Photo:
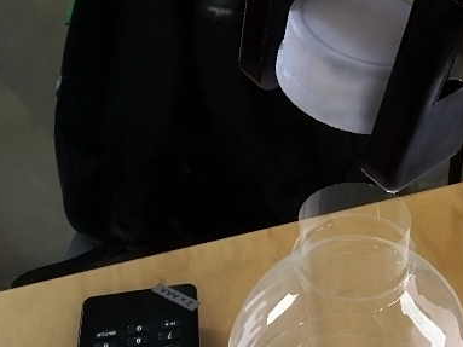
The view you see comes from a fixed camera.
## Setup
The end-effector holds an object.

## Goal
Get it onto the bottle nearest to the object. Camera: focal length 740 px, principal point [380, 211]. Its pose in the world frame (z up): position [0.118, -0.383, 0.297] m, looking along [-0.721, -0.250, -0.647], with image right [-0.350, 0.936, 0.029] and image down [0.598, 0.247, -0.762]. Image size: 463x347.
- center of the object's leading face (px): [355, 81]
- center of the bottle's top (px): [354, 250]
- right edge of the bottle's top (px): [417, 251]
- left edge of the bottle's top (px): [290, 250]
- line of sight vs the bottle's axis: 47°
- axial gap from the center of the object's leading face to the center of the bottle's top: 44.2 mm
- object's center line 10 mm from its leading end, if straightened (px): [356, 29]
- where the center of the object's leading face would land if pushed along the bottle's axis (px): [354, 261]
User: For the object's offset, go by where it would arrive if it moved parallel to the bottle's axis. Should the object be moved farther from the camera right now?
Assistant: Yes
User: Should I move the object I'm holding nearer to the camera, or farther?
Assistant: I should move it farther.
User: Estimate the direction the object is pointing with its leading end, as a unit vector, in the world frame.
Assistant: [-0.01, -0.23, -0.97]
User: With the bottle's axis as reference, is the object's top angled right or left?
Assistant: right
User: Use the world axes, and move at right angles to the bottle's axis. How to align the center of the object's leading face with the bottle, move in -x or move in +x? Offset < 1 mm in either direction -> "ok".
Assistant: -x
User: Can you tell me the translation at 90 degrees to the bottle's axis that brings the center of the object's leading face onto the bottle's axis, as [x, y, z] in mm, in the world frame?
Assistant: [-3.2, -1.2, 0.0]
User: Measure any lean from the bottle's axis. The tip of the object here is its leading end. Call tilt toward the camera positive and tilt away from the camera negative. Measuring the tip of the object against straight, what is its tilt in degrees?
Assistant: -6°
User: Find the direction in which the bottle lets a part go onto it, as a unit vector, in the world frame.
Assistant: [0.00, 0.00, -1.00]
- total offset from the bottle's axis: 3.4 mm
